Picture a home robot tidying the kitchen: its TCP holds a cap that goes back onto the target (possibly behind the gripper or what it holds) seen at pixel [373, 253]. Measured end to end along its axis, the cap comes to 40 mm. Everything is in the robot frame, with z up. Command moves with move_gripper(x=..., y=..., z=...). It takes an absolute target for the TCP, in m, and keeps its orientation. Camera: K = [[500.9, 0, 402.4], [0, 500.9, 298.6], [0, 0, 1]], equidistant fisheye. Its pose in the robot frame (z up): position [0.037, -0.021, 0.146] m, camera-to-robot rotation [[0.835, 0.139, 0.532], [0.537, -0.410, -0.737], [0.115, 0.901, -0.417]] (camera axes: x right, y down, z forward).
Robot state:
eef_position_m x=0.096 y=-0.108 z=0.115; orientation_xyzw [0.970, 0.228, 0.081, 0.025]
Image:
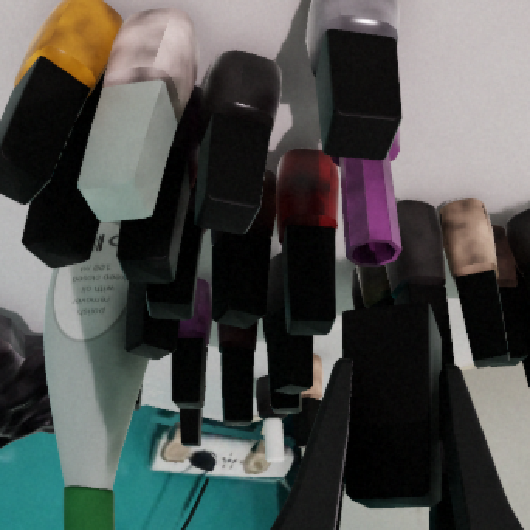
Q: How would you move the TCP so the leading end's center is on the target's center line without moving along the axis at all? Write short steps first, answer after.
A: Now at x=0.096 y=-0.108 z=0.115
Move by x=0.002 y=-0.009 z=0.000
x: 0.096 + 0.002 = 0.098
y: -0.108 - 0.009 = -0.117
z: 0.115 + 0.000 = 0.115
Answer: move_gripper(x=0.098, y=-0.117, z=0.115)
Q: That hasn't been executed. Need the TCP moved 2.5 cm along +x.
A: move_gripper(x=0.121, y=-0.108, z=0.115)
